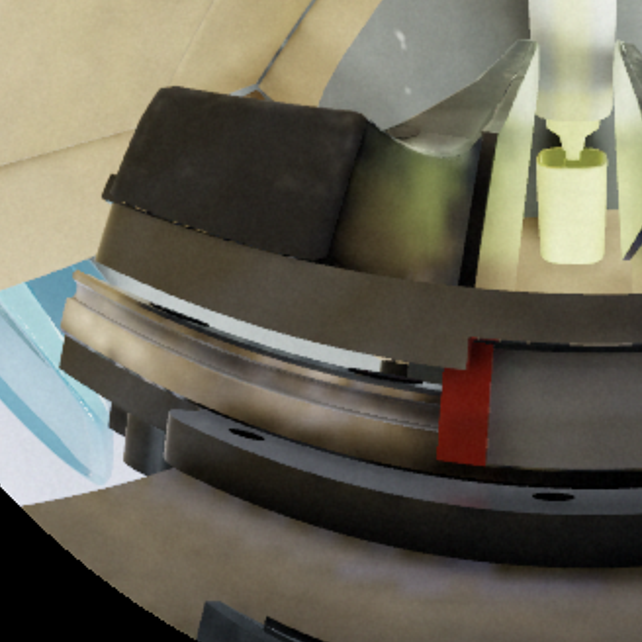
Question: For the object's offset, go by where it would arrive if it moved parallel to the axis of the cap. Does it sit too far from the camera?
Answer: No.

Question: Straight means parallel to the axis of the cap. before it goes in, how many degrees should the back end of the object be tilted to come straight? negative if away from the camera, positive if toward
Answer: -16°

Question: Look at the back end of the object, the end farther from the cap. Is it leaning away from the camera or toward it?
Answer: Toward it
